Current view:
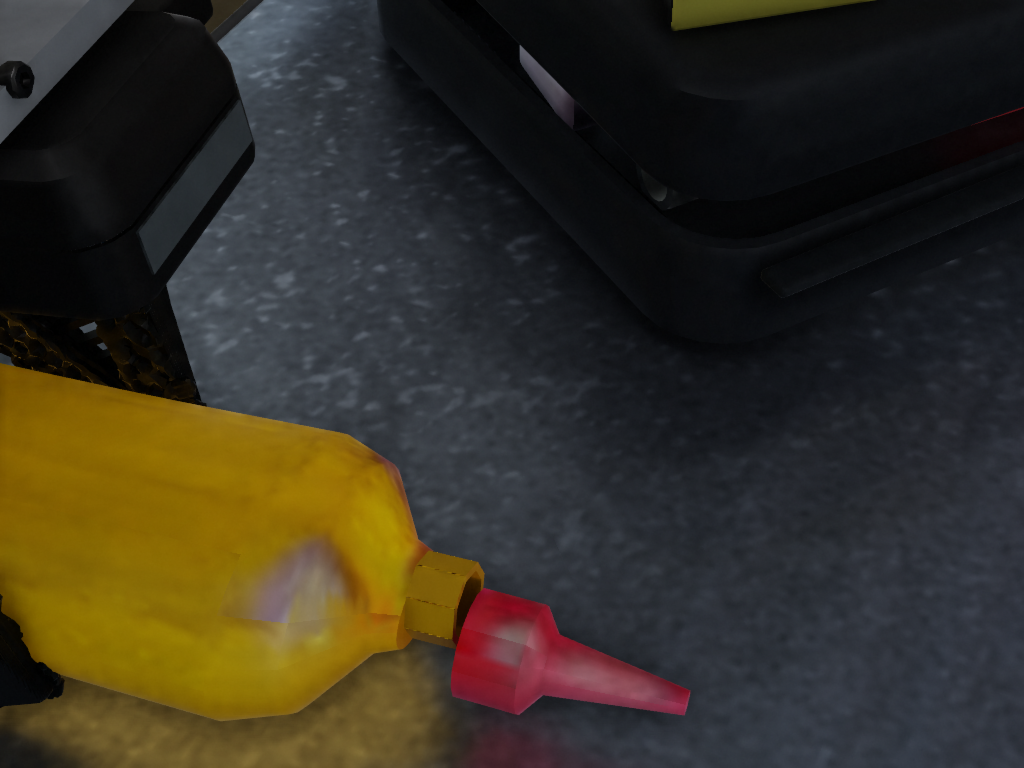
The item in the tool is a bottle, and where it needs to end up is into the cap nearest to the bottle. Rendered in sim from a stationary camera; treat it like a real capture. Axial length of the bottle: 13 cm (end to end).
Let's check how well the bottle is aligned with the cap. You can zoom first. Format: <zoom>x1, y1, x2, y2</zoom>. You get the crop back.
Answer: <zoom>190, 400, 540, 750</zoom>
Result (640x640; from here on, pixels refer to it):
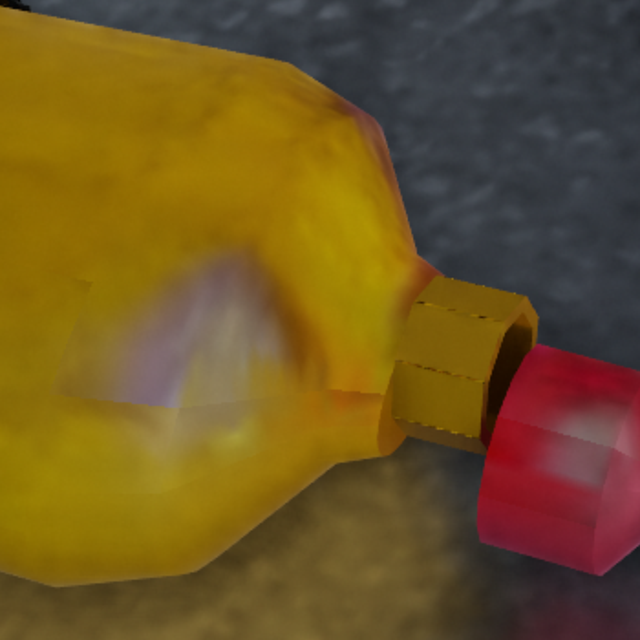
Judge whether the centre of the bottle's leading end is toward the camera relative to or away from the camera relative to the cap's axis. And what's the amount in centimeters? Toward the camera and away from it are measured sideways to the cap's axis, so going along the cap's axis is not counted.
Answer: 0.3 cm toward
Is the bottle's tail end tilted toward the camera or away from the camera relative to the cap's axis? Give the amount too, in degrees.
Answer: 2 degrees away
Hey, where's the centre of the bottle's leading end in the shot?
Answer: (509, 376)
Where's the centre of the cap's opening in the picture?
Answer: (515, 443)
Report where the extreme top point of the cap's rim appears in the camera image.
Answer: (539, 356)
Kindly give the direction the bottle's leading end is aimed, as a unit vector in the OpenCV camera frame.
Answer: [0.94, 0.19, -0.28]
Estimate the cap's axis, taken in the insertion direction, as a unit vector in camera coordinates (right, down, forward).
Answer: [0.94, 0.22, -0.25]
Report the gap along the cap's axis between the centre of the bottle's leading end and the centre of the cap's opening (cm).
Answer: 0.2
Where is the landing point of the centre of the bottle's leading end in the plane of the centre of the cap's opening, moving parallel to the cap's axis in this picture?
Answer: (525, 381)
